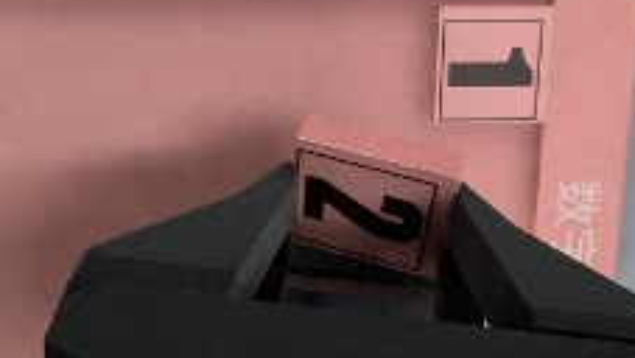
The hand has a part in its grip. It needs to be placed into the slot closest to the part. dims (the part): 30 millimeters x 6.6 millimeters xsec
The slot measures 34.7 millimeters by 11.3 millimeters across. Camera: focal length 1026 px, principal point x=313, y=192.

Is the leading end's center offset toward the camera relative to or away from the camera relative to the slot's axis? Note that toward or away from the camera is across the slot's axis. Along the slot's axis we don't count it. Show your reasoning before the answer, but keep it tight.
Leading end at x=365, y=248, slot at x=361, y=259
Gap along the axis ≈ 6.8 mm
Pushed straight in, it lands at x=361, y=268
Its miss has a component of 8.3 px toward the camera
Scale that way ≈ 3.91 px/mm
Offset = 8.3 / 3.91 = 2.1 mm
Final answer: Toward
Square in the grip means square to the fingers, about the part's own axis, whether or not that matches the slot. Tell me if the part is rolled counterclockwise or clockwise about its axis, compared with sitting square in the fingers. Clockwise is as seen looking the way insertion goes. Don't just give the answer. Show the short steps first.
Across its leading end, its midline runs from x=293, y=228 to x=438, y=268
Square in the fingers, that would run from x=290, y=239 to x=440, y=256
So it's rolled about 11° clockwise
Final answer: Clockwise
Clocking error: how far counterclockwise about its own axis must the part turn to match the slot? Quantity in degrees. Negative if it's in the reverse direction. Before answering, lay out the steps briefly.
Across its leading end, its midline runs from x=293, y=228 to x=438, y=268
Matched to the slot, that would run from x=290, y=239 to x=440, y=256
So it's rolled about 11° clockwise
Final answer: 11
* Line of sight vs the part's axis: 38 deg
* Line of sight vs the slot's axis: 37 deg
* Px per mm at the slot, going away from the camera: 3.9
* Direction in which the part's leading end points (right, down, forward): [-0.06, 0.65, 0.76]
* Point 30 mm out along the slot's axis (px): x=377, y=162
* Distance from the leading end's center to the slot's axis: 2.2 mm
